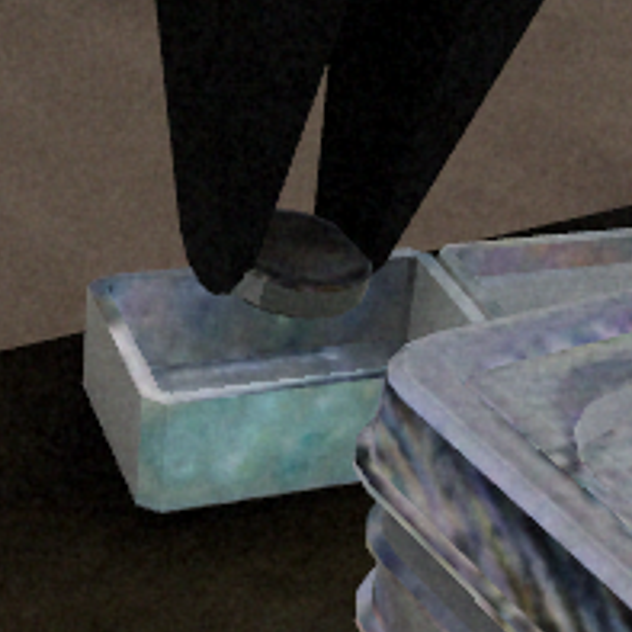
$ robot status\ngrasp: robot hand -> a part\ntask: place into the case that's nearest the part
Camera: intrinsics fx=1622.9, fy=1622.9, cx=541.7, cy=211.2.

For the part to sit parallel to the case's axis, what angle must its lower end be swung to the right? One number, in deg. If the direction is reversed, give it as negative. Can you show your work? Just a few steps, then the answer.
Lower end at (286, 282)
10 mm back along its center line: (319, 162)
If it were straight, that would be at (298, 157)
The difference has a component of 20.8 px to the right
At about 14.38 px/mm, that's 20.8 / 14.38 = 1.4 mm
Its upper end leans asin(1.4 / 10) = 8° that way, so its lower end points to the left
Answer: 8

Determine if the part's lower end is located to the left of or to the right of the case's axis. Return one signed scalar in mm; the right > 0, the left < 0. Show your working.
Lower end at (286, 282), case at (301, 318)
Gap along the axis ≈ 1.9 mm
Pushed straight in, it lands at (284, 304)
Its miss has a component of 18.8 px to the left
Scale that way ≈ 13.86 px/mm
Offset = 18.8 / 13.86 = 1.4 mm
Answer: -1.4

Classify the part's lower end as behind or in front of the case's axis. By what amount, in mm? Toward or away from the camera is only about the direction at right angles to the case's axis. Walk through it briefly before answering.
Lower end at (286, 282), case at (301, 318)
Gap along the axis ≈ 1.9 mm
Pushed straight in, it lands at (284, 304)
Its miss has a component of 12.1 px away from the viewer
Scale that way ≈ 6.72 px/mm
Offset = 12.1 / 6.72 = 1.8 mm
Answer: 1.8 mm behind
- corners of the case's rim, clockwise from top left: (104, 283), (415, 255), (499, 353), (161, 395)
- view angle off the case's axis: 61°
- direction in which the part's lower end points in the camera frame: [-0.30, 0.86, 0.42]
